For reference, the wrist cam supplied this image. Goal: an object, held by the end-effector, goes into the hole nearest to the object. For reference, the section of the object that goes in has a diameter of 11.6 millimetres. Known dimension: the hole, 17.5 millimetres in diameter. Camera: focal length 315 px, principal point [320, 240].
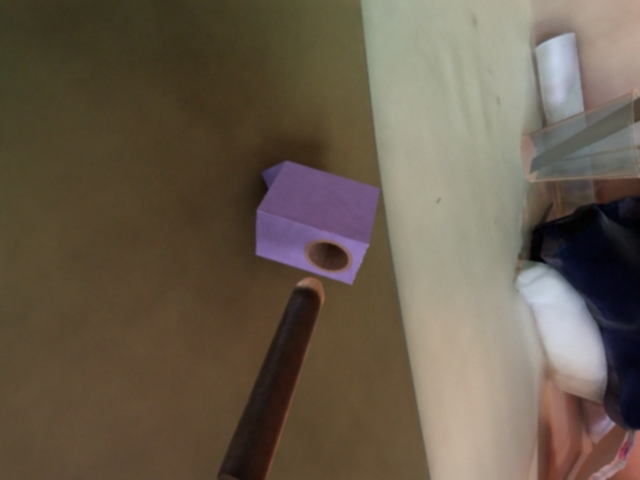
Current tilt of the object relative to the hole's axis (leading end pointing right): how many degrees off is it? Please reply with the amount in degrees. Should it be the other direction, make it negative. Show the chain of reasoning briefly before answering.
Leading end at [312, 283]
50 mm back along its center line: [256, 435]
If it were straight, that would be at [261, 437]
The difference has a component of 4.5 px left
At about 3.87 px/mm, that's 4.5 / 3.87 = 1.2 mm
Its back end leans asin(1.2 / 50) = 1° that way, so its leading end points right
Final answer: +1
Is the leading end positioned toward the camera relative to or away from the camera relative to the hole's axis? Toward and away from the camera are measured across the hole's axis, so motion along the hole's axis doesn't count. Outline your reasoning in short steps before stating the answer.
Leading end at [312, 283], hole at [328, 257]
Gap along the axis ≈ 18.9 mm
Pushed straight in, it lands at [324, 246]
Its miss has a component of 8.6 px toward the camera
Scale that way ≈ 1.58 px/mm
Offset = 8.6 / 1.58 = 5.4 mm
Final answer: toward
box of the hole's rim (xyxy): [308, 242, 348, 270]
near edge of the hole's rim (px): [332, 243]
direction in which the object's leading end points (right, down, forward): [0.27, -0.69, 0.67]
